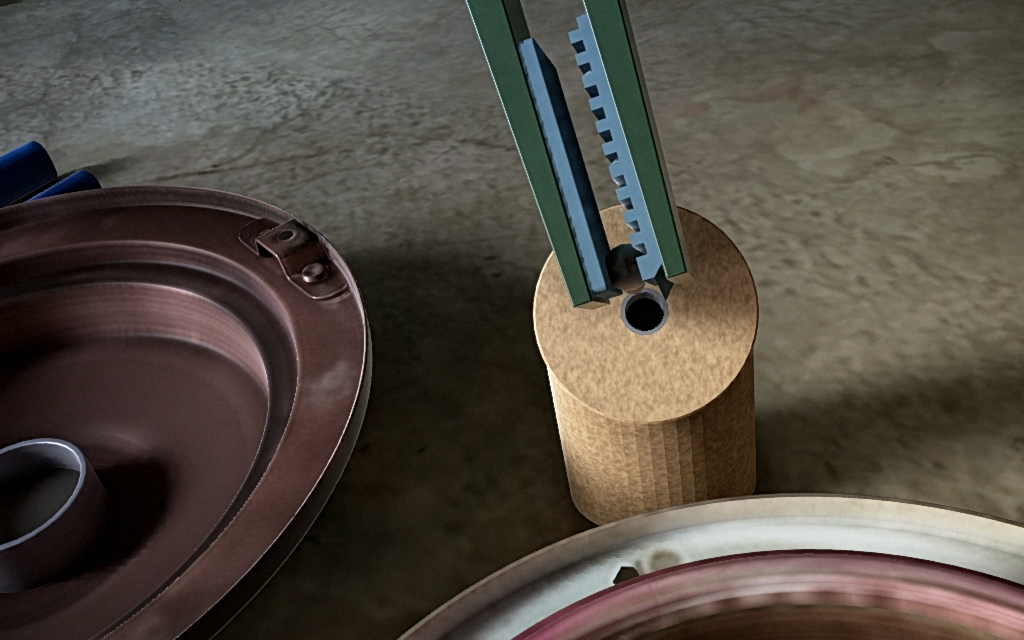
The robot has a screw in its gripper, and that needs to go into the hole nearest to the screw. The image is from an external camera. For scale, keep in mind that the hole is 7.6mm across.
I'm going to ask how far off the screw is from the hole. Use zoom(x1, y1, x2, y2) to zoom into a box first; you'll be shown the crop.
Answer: zoom(560, 220, 700, 360)
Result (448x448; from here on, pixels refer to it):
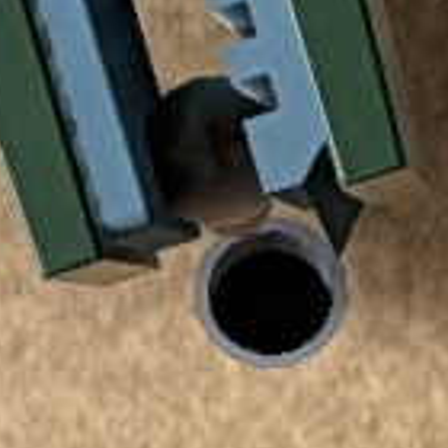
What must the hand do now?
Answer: Tilt the screw's tail end 3.1° to the right and 3.9° toward the bottom of the picture, pivoting on its leading end. Shift the screw 2.0 mm to the right and 4.3 mm toward the bottom of the picture. Then slide it straight in.
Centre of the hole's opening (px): (270, 292)
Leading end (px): (234, 201)
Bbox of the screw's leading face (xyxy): [194, 162, 274, 240]
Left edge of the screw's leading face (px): (194, 202)
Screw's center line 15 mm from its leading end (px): (213, 146)
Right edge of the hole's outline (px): (334, 291)
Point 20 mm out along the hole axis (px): (266, 253)
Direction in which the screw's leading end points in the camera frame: [0.18, 0.17, 0.97]
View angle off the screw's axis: 12.4°
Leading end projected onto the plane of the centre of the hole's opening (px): (237, 222)
